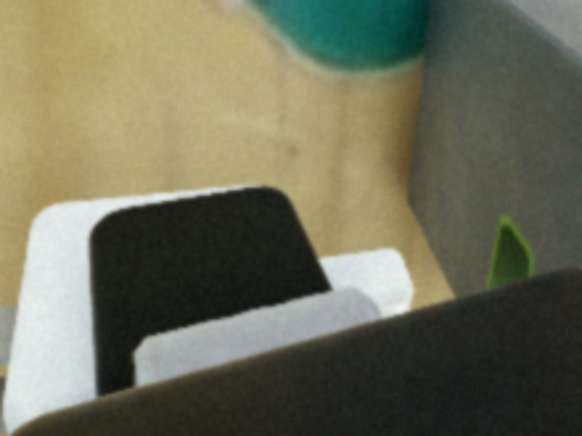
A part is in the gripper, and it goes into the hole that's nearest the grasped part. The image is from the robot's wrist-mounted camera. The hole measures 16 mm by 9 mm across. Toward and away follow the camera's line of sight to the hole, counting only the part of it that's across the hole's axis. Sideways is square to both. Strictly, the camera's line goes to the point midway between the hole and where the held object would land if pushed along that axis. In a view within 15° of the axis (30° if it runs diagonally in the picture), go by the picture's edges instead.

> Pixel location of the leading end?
(399, 301)
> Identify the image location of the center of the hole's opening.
(507, 280)
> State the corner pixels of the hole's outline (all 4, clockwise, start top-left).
(503, 216), (532, 258), (512, 345), (486, 299)
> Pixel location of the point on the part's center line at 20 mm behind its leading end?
(246, 328)
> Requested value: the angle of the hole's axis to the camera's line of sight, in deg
65.0
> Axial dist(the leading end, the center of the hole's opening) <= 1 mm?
no
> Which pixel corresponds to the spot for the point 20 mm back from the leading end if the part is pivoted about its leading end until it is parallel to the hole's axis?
(245, 326)
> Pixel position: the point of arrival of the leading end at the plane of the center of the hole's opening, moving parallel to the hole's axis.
(514, 282)
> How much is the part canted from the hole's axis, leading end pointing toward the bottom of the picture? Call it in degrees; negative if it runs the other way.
-0.6
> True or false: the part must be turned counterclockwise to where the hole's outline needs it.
True
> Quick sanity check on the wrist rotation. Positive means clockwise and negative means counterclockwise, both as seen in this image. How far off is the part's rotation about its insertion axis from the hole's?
10.3°
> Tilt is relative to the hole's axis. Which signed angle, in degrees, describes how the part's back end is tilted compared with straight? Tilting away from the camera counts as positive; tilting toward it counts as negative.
-3.5°
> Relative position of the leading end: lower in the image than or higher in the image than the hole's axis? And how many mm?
0.4 mm lower
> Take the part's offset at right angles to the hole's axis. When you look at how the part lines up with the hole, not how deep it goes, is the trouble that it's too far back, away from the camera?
No
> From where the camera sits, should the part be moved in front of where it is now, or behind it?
behind
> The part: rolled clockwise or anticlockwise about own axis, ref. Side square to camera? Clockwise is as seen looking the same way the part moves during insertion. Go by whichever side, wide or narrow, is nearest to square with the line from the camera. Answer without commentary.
anticlockwise
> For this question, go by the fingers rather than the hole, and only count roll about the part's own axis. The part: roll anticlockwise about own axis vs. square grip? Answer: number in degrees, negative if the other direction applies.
-9.7
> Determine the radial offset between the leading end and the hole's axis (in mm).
2.2
